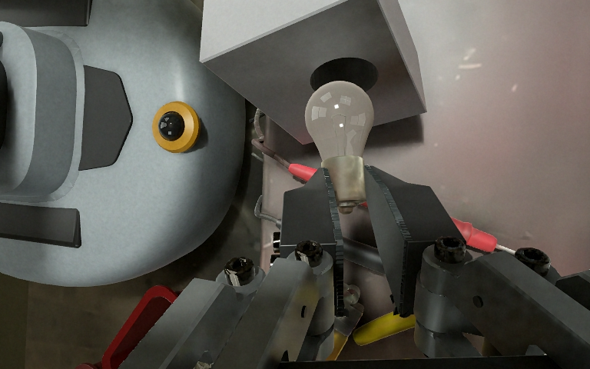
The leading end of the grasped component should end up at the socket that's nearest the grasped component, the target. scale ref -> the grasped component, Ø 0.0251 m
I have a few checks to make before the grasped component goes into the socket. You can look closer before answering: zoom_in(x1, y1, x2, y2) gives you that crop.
zoom_in(230, 30, 490, 290)
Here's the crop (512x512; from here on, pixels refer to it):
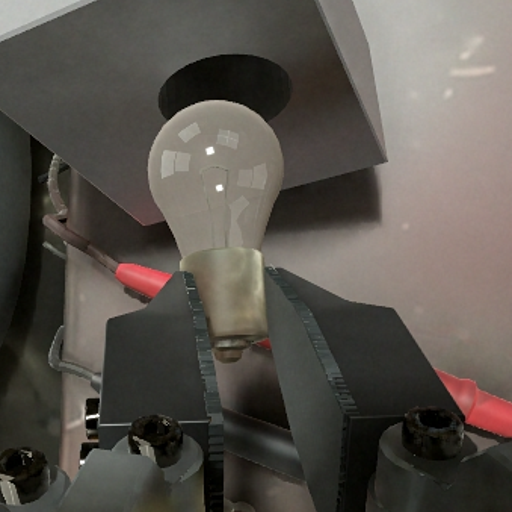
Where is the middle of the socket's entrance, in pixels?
(224, 98)
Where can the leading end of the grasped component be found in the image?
(210, 107)
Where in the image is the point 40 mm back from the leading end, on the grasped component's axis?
(225, 315)
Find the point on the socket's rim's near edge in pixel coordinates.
(221, 54)
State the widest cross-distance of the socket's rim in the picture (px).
136 px
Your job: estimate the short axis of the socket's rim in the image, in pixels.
79 px
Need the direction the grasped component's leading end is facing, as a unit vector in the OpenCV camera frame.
[-0.05, -0.98, 0.18]
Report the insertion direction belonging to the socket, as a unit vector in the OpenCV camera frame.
[-0.02, -0.94, 0.34]
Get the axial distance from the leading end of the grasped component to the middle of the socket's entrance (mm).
3.1 mm
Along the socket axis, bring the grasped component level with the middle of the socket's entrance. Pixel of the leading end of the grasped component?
(209, 93)
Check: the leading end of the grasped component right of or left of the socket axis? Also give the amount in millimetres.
left, 2.8 mm
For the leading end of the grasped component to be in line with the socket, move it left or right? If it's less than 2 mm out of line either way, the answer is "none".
right
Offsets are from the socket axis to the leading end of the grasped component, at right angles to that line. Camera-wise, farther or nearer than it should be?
Nearer
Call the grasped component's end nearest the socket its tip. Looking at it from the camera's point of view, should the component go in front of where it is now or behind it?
behind
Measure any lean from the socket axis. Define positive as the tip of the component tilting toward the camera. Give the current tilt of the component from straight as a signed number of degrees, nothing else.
10
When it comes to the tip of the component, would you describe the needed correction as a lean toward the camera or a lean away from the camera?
Away
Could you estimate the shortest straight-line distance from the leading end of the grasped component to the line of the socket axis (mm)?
3.5 mm
